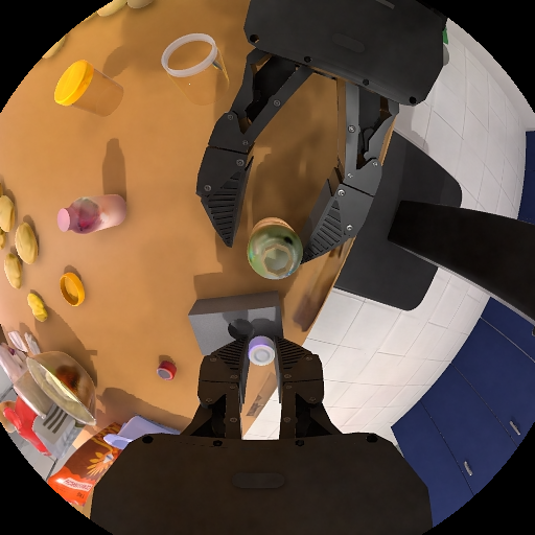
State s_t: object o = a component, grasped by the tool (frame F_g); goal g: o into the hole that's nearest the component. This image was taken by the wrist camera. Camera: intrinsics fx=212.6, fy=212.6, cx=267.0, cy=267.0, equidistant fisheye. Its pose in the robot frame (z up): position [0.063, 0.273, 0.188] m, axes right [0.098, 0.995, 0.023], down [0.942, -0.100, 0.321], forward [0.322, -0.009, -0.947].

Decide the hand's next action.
Swing the component's back end 8° further from the camera, pivoting on its leading end. Shift the component 19 mm to the left and 13 mm nearer to the camera. Then guide it straight in.

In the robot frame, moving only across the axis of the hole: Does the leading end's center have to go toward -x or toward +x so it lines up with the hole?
-x

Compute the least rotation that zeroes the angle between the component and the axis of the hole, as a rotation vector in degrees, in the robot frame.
[2, 8, 0]

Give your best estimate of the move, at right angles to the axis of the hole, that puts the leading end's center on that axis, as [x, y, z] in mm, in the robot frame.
[-16.6, -16.6, 0.0]

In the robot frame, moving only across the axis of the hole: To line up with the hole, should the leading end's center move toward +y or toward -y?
-y

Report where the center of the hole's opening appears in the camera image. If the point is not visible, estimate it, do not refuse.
(240, 330)

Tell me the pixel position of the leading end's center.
(261, 346)

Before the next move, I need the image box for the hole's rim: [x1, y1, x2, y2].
[227, 319, 254, 340]

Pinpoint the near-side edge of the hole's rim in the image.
(241, 319)

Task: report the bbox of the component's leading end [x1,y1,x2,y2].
[248, 335, 273, 356]

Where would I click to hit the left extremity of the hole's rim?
(227, 328)

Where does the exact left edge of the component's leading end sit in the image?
(248, 345)

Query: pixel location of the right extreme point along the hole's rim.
(254, 331)

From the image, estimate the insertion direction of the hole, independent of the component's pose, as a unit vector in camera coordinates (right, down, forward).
[-0.02, -0.32, 0.95]

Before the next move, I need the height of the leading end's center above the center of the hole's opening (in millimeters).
5
